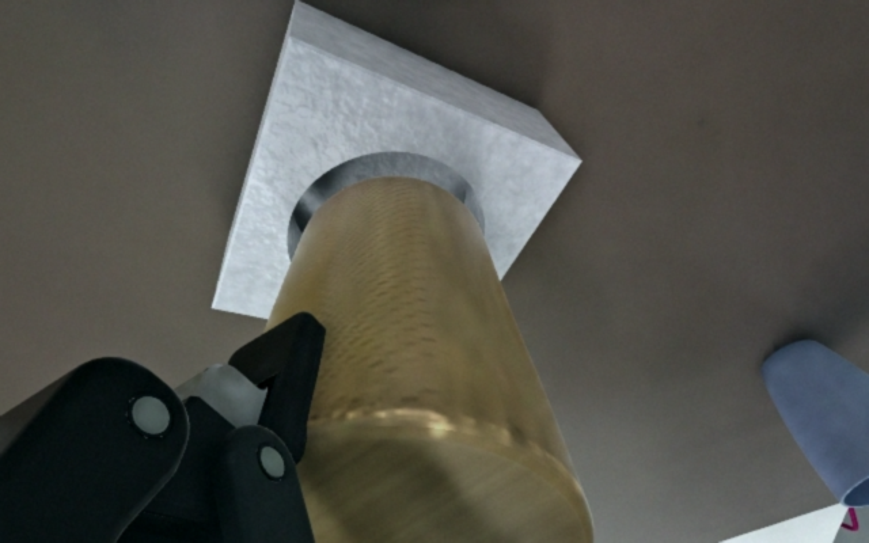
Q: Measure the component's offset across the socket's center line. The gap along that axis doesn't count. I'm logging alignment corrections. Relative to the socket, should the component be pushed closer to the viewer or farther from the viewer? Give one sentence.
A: It should be pushed closer to the viewer.
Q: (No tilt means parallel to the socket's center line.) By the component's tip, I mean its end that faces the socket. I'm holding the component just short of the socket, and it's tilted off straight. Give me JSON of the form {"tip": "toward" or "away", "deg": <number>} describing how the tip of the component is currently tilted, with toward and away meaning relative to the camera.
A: {"tip": "away", "deg": 11.7}
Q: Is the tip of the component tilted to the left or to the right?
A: The tip is tilted to the right.
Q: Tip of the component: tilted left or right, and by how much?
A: Right by 4.8°
